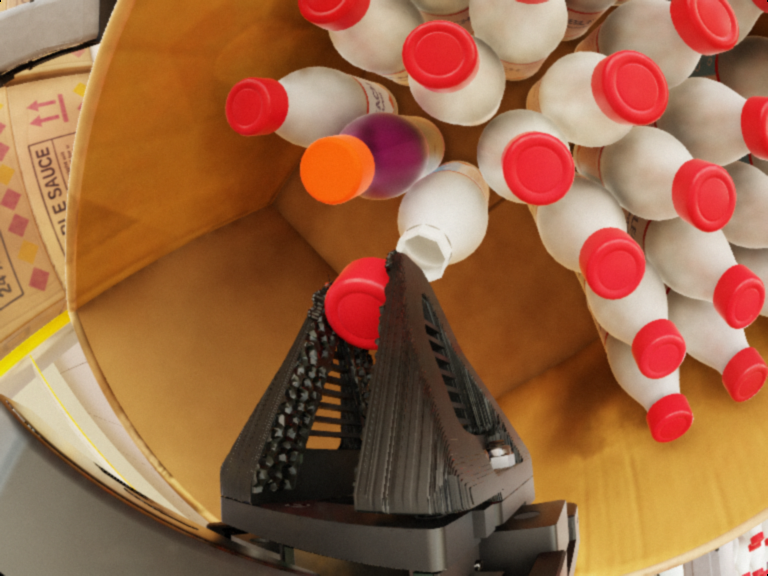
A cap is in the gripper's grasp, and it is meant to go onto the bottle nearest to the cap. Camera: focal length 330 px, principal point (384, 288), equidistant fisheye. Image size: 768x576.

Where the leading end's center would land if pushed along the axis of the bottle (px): (399, 262)
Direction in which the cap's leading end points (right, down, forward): [0.28, -0.49, 0.83]

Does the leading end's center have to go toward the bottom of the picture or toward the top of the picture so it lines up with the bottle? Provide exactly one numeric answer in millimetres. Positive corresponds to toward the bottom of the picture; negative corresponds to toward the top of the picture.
-2.9

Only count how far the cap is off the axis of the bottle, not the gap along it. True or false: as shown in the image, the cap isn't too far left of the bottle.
False

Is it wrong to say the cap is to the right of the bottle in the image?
Yes
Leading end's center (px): (376, 295)
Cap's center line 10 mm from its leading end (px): (367, 310)
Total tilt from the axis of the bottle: 3°
